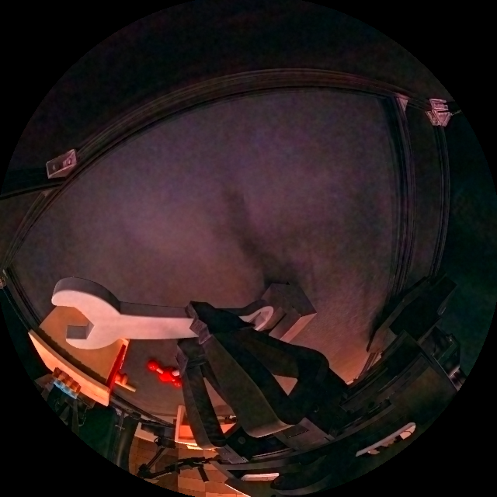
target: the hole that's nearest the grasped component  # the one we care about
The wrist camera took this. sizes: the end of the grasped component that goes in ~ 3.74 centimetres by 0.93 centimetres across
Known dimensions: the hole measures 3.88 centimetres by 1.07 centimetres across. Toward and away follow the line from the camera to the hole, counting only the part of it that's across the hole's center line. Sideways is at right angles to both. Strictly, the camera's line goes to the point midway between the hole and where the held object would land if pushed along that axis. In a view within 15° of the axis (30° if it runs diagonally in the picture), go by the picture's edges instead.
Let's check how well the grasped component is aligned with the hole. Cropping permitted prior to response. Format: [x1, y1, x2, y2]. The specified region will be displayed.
[60, 210, 290, 440]
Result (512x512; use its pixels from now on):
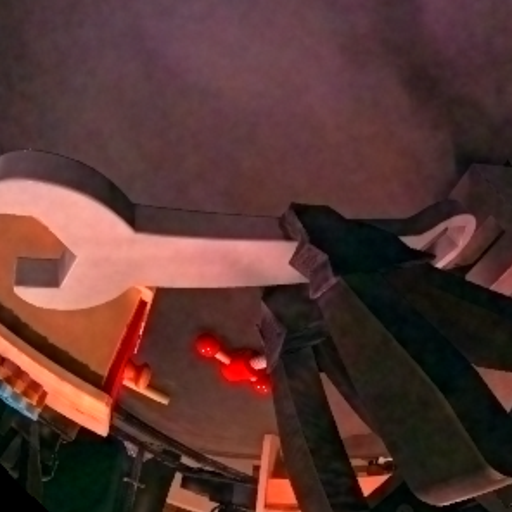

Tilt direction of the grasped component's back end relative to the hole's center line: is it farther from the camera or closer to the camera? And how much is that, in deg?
3° closer

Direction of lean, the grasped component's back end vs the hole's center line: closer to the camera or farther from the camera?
Closer

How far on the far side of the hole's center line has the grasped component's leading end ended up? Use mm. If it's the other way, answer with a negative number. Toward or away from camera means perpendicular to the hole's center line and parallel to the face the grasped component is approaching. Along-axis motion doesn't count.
0.1

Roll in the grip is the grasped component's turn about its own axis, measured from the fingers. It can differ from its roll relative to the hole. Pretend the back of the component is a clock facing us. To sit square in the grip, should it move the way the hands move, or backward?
It should move the way the hands move, 3°.

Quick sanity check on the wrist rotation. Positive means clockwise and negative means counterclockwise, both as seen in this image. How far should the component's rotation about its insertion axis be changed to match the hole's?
4°

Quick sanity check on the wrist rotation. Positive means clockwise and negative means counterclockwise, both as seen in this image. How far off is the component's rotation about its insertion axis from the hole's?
-4°

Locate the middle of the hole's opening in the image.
(472, 252)

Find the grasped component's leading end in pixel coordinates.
(459, 237)

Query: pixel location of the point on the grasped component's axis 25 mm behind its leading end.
(422, 242)

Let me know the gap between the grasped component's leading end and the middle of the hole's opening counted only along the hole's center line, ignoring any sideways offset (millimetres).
7.3

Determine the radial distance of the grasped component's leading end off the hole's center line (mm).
7.6

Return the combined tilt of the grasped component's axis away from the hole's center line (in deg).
4
